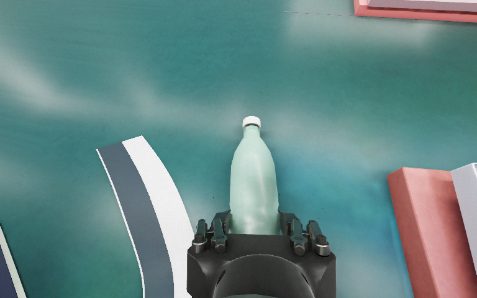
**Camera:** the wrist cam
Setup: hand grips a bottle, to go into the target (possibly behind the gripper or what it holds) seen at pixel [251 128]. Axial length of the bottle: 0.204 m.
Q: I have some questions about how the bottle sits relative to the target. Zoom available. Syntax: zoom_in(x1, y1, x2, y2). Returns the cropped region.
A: zoom_in(200, 70, 300, 170)
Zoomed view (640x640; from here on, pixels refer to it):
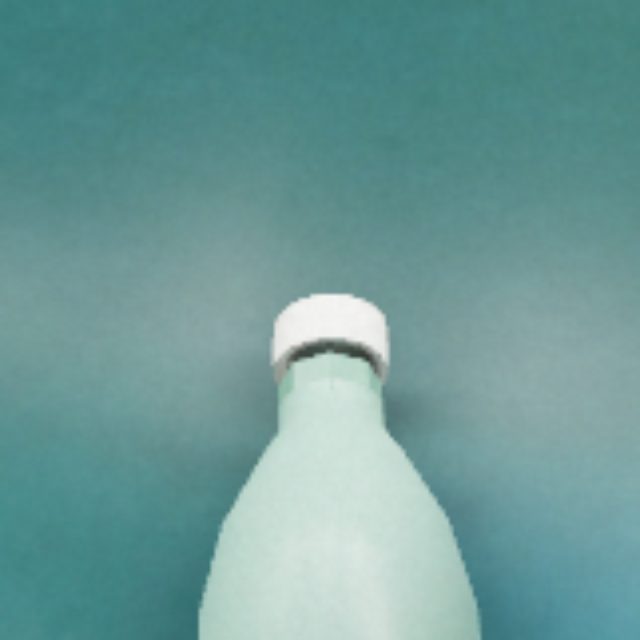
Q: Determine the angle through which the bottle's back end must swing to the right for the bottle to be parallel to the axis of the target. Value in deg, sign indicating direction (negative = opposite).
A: -1
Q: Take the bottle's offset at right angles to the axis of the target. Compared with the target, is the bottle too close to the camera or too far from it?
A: Too close
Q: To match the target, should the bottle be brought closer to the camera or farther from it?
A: Farther
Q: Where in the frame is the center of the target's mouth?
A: (330, 372)
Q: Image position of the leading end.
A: (329, 384)
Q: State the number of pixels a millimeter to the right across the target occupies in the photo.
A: 3.8
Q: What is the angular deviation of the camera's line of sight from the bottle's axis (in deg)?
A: 53
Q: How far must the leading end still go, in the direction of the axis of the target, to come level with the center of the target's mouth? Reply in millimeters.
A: 14.8 mm
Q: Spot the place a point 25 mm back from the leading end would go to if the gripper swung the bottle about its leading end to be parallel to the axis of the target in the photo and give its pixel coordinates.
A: (329, 471)
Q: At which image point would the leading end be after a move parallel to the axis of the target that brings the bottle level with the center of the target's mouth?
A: (329, 336)
